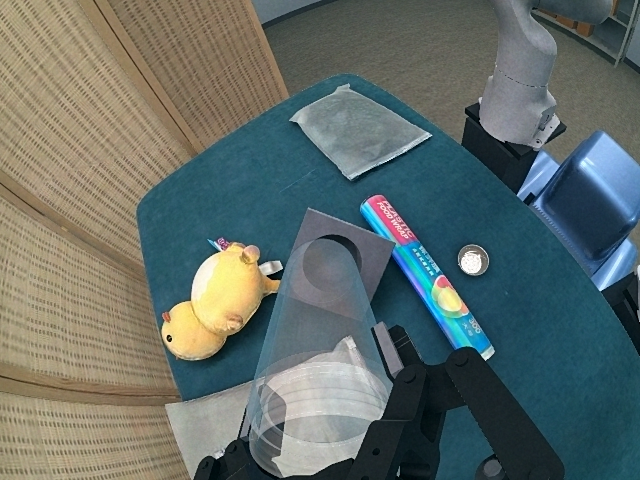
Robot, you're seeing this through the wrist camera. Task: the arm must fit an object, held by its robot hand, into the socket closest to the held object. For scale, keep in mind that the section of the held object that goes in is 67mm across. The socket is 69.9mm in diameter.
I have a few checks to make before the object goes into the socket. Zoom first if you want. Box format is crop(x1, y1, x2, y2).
crop(150, 120, 510, 480)
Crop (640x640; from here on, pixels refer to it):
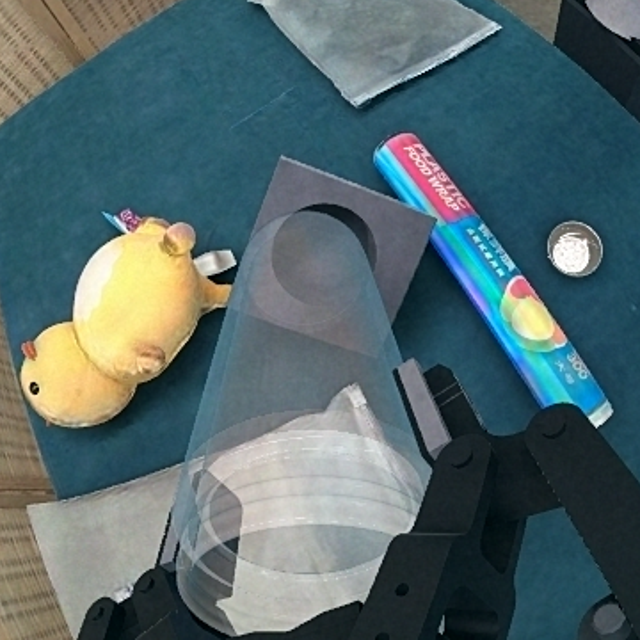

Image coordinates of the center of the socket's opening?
(324, 256)

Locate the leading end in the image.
(304, 269)

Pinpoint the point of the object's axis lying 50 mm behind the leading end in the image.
(305, 312)

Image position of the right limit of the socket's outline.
(376, 255)

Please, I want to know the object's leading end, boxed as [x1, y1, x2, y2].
[242, 209, 366, 324]

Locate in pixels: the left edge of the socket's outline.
(271, 256)

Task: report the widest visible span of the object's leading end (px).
124 px

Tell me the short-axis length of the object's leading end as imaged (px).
114 px

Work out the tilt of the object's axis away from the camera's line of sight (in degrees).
22 deg

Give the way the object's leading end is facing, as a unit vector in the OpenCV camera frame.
[-0.01, -0.27, 0.96]

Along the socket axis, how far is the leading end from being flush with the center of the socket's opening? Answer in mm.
Can't tell exactly when looking along the axis: roughly 47 to 81 mm. A look from the side would help.

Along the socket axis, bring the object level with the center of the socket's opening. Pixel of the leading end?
(302, 245)

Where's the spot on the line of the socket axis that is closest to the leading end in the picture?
(330, 283)

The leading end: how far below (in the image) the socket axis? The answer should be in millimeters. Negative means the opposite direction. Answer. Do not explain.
-7.5

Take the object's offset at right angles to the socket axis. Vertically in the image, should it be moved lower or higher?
Lower

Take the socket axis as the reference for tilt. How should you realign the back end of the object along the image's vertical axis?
Tilt it up

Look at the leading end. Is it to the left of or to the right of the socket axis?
Left
